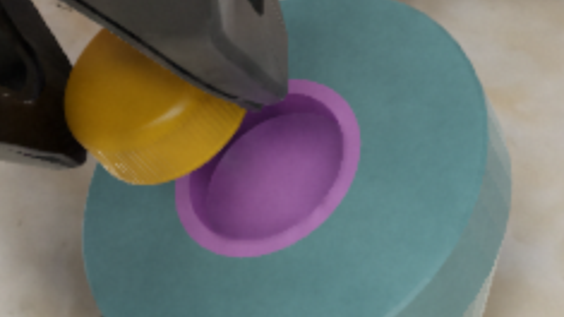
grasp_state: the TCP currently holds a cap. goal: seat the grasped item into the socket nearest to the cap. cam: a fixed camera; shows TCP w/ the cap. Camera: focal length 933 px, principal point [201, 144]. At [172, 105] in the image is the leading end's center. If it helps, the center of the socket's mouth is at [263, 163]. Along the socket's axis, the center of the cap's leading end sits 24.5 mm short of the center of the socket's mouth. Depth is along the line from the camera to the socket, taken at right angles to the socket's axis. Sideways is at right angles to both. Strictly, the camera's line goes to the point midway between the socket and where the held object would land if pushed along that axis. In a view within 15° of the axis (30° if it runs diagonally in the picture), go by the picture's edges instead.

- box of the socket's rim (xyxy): [189, 93, 343, 241]
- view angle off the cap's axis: 48°
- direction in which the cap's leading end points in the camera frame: [0.49, 0.51, 0.71]
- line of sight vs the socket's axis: 42°
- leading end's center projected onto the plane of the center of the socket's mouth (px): [241, 179]
